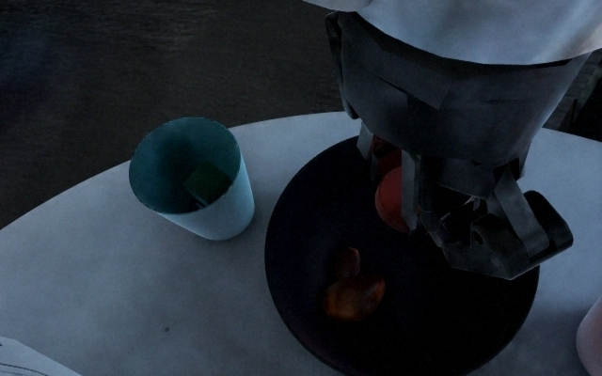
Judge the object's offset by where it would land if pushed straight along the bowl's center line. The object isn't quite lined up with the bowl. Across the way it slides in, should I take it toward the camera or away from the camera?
toward
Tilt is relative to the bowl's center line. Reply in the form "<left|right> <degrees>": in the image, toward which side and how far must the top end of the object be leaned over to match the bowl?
left 12
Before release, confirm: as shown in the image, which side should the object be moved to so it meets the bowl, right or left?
Left
